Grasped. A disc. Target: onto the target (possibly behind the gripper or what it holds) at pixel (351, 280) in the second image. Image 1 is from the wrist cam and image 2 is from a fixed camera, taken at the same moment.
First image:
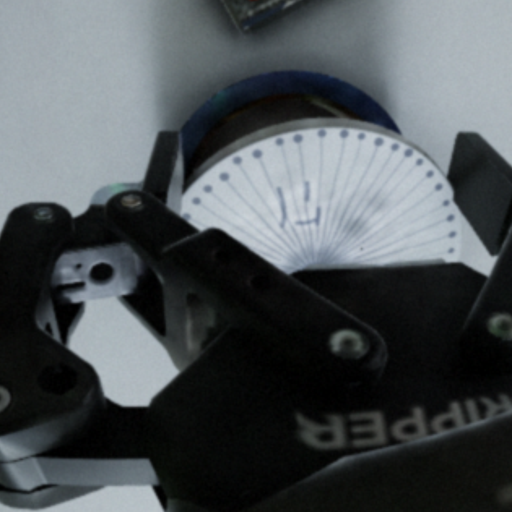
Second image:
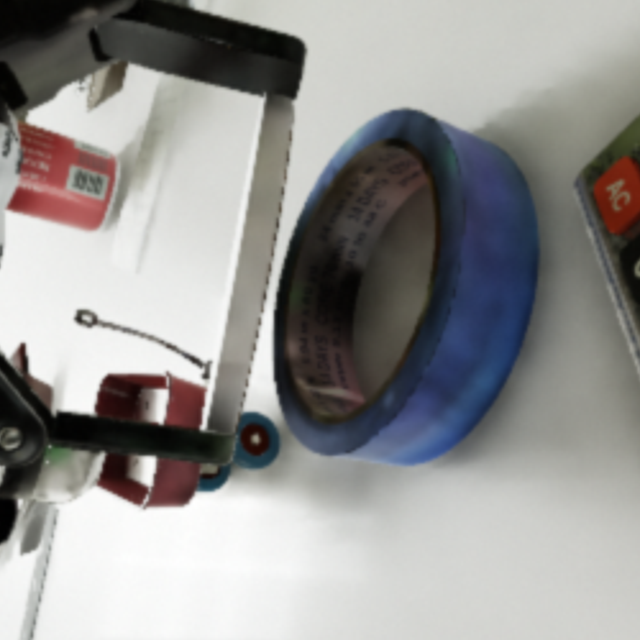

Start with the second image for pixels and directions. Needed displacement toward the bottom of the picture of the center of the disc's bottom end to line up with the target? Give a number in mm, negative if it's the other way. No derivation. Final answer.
-7.7
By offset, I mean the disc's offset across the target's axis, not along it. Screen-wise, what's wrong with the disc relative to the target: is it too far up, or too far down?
It's too far down on the screen.
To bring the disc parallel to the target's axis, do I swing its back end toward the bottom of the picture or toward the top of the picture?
up
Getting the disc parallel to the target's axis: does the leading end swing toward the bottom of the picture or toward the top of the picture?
down
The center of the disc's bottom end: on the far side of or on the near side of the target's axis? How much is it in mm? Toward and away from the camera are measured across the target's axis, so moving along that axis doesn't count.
far side, 14.2 mm
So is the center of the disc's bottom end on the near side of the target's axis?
no
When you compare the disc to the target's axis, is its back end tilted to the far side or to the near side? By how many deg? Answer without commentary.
far side, 20°
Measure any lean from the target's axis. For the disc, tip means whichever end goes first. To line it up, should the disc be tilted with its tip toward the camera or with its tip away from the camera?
Tilt it 20° with its tip away from the camera.
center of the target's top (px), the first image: [292, 199]
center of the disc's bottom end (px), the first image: [311, 256]
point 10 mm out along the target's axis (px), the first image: [295, 205]
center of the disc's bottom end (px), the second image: [257, 282]
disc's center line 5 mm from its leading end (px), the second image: [239, 278]
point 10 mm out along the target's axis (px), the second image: [320, 271]
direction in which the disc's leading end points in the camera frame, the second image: [0.96, 0.18, 0.20]
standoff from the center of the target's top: 20.8 mm
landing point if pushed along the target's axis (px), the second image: [321, 299]
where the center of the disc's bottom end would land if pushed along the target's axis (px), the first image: [302, 240]
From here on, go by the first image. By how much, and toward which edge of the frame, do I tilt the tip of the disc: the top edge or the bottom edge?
20° toward the bottom edge
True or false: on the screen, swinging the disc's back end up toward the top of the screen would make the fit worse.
False
